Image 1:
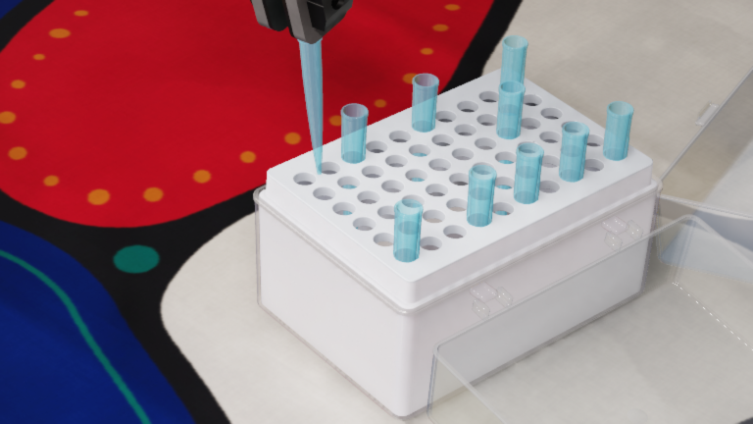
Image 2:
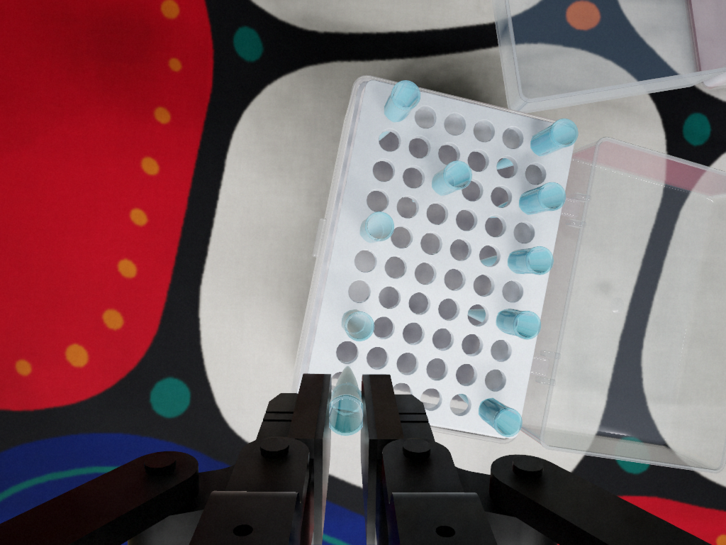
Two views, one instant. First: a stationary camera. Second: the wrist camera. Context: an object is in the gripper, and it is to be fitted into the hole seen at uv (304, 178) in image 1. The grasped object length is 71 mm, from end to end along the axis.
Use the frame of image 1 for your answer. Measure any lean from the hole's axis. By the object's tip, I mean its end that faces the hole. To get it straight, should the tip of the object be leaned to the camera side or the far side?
Lean it 4° to the far side.

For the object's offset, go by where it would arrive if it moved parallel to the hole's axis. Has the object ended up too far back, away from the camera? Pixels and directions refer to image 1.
Yes

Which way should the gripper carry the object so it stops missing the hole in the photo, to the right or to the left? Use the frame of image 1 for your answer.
It should carry it to the left.

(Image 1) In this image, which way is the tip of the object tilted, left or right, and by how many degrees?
Right, 4 degrees

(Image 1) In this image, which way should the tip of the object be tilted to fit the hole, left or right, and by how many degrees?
Left, 4 degrees
